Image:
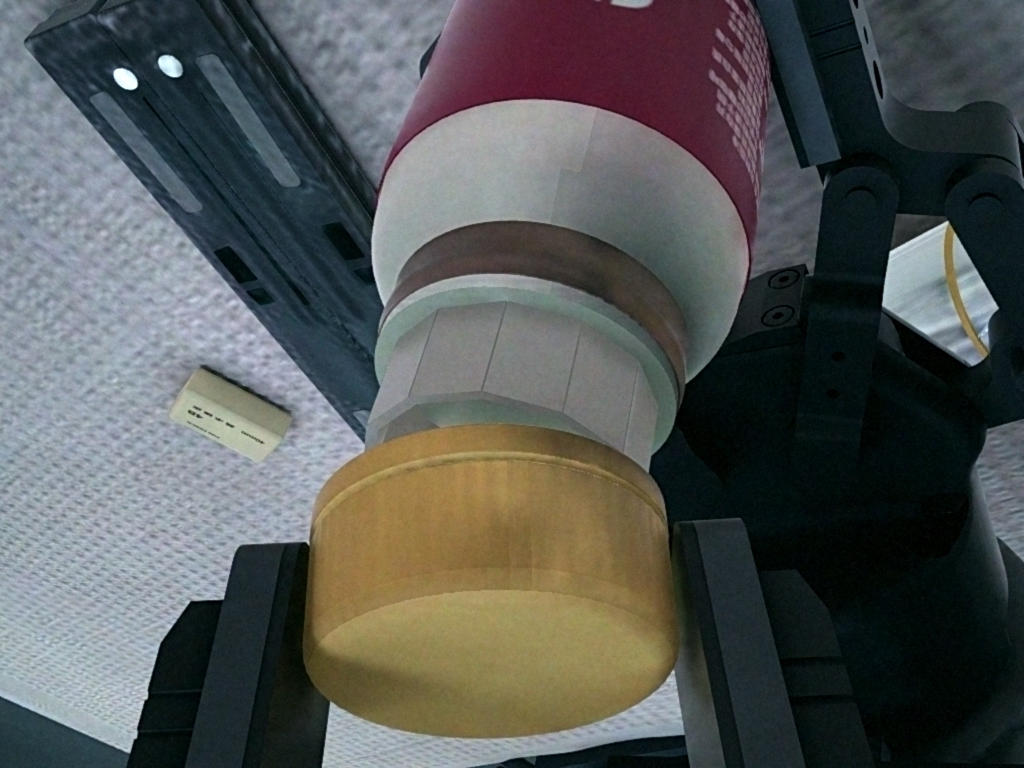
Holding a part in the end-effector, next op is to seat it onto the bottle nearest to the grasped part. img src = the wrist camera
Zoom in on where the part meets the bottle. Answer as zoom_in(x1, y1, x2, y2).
zoom_in(250, 150, 850, 750)
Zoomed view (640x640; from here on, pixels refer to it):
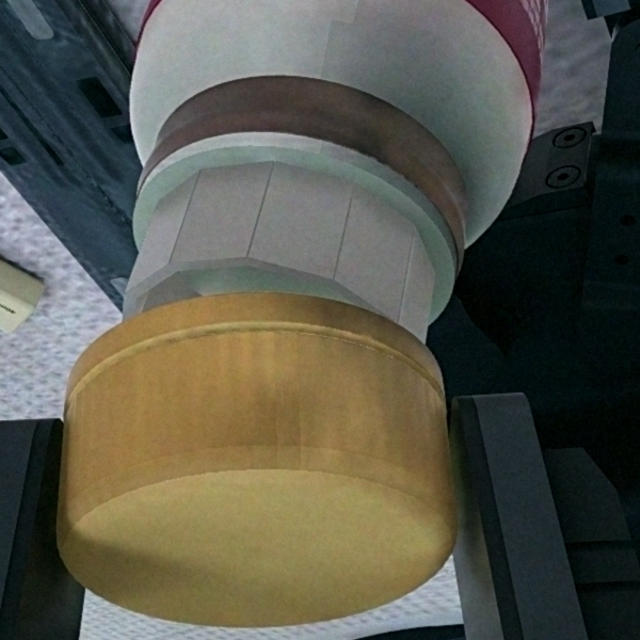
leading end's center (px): (255, 399)
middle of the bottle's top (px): (265, 353)
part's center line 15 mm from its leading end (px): (257, 531)
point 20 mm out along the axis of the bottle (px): (223, 517)
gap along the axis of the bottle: 6.4 mm
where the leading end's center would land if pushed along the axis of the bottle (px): (268, 350)
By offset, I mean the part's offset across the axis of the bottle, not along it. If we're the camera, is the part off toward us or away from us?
toward us
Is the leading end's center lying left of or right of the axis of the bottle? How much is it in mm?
right, 0.1 mm
